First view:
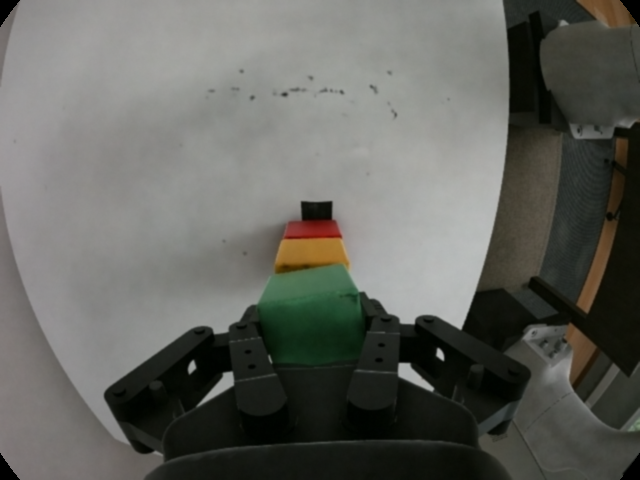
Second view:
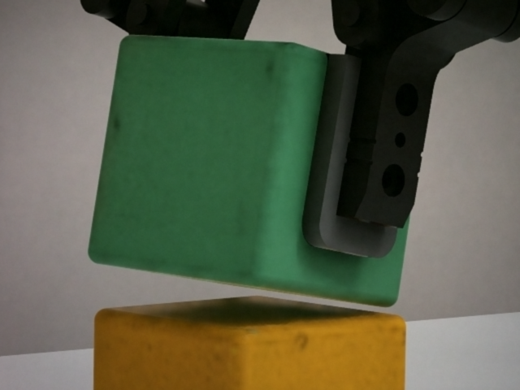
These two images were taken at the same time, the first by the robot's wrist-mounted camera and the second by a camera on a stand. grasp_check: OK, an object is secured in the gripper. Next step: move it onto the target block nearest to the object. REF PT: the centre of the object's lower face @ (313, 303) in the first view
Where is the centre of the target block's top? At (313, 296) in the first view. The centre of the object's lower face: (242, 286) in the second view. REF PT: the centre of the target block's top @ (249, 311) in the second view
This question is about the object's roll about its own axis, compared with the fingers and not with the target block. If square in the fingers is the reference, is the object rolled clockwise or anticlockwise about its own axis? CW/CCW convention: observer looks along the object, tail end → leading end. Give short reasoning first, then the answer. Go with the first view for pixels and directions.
Across its leading end, its midline runs from (277, 309) to (349, 297)
Square in the fingers, that would run from (276, 305) to (349, 301)
So it's rolled about 7° anticlockwise
So: anticlockwise

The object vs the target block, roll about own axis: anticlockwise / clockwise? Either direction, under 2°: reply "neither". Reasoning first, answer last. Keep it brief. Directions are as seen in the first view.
Across its leading end, its midline runs from (277, 309) to (349, 297)
Matched to the target block, that would run from (276, 304) to (349, 301)
So it's rolled about 8° anticlockwise
So: anticlockwise

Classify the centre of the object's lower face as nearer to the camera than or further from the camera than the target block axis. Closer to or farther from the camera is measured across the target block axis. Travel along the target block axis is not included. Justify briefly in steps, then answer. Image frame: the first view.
The first view: leading end at (313, 303), target block at (313, 296)
The second view: leading end at (242, 286), target block at (249, 311)
Let g be the gap along the axis, d the offset away from the first view's camera, and s the offset to the right in the first view
s ≈ -0.1 mm
In the first view it looks 4.7 mm out along the axis: 0.53 g + 0.85 d = 4.7
In the second view it looks 5.2 mm out along the axis: 0.99 g - 0.08 d - 0.09 s = 5.2
Solving: g = 5.4 mm, d = 2.2 mm
So: further

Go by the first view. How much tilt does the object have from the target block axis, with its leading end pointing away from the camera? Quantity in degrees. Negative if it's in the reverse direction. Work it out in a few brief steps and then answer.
If it were straight, the object would be seen about 34° from end-on
It's seen about 24° from end-on
Its tail end leans 34 - 24 = 10° nearer to the camera, so its leading end points further from the camera
So: 10
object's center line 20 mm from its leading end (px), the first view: (313, 317)
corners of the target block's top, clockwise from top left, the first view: (274, 264), (349, 262), (347, 322), (280, 325)
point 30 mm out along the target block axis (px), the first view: (314, 324)
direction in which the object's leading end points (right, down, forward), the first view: [-0.04, -0.17, 0.98]
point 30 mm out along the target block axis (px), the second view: (252, 166)
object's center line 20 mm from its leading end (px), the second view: (256, 190)
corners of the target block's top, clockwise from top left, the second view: (91, 307), (257, 293), (409, 314), (240, 331)
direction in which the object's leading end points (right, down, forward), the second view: [-0.15, 0.99, -0.05]
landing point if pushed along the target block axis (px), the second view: (241, 311)
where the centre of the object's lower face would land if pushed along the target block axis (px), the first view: (313, 299)

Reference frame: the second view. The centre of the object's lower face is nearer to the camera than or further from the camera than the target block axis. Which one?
nearer
